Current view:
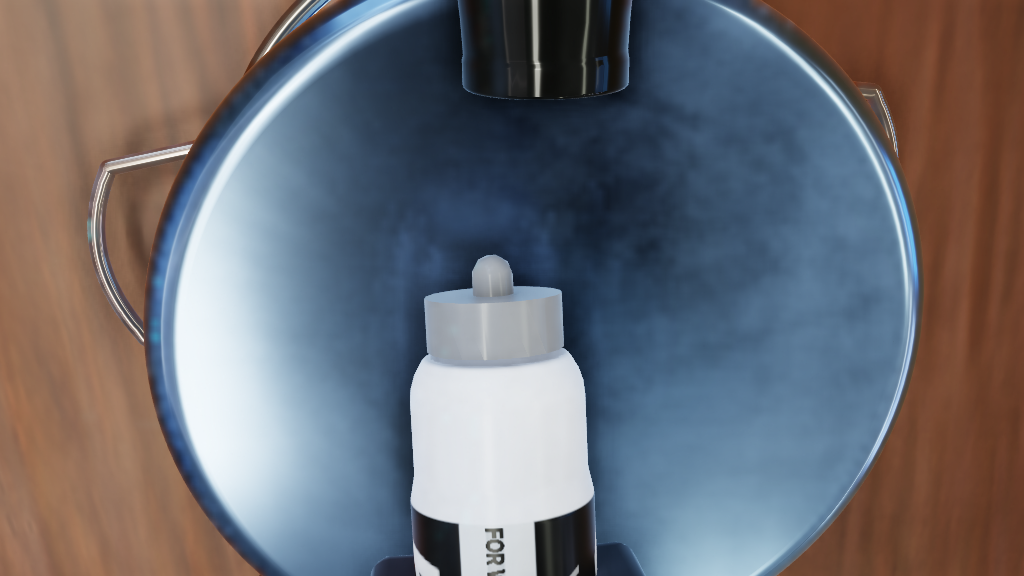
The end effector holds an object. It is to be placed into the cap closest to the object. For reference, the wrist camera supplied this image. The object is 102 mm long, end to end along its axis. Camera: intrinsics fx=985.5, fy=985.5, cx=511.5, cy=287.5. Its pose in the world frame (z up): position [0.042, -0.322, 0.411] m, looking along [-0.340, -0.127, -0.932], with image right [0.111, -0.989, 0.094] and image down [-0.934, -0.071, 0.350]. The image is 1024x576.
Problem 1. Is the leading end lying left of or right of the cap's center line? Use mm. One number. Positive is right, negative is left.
-5.3
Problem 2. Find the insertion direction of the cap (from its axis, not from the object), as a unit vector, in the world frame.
[0.99, 0.13, 0.00]
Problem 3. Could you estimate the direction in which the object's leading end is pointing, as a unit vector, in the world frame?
[0.96, 0.13, -0.25]
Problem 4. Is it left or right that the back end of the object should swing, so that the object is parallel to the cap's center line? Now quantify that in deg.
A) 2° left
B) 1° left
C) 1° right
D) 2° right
A
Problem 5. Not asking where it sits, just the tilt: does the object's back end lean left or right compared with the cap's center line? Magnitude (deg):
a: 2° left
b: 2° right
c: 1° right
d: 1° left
b
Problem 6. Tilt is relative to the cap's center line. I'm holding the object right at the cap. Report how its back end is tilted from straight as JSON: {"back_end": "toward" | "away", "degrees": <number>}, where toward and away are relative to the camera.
{"back_end": "toward", "degrees": 15}
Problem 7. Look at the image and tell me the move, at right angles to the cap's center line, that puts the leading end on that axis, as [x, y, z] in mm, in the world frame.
[0.8, -5.9, -6.2]
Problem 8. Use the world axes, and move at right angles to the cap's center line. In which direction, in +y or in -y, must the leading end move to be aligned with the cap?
-y
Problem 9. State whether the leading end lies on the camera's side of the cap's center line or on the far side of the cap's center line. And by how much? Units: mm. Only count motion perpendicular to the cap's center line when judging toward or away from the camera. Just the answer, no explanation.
6.7 mm to the camera's side
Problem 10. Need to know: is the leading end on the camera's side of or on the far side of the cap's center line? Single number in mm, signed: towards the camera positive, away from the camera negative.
6.7
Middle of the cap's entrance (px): (545, 85)
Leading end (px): (491, 254)
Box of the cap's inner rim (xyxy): [470, 74, 620, 99]
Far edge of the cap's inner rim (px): (543, 74)
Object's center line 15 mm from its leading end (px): (498, 412)
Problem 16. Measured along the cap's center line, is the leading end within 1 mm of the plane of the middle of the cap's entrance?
No
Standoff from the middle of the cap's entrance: 14.4 mm
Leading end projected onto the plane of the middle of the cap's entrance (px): (486, 99)
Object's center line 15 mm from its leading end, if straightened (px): (495, 398)
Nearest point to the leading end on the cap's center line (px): (546, 231)
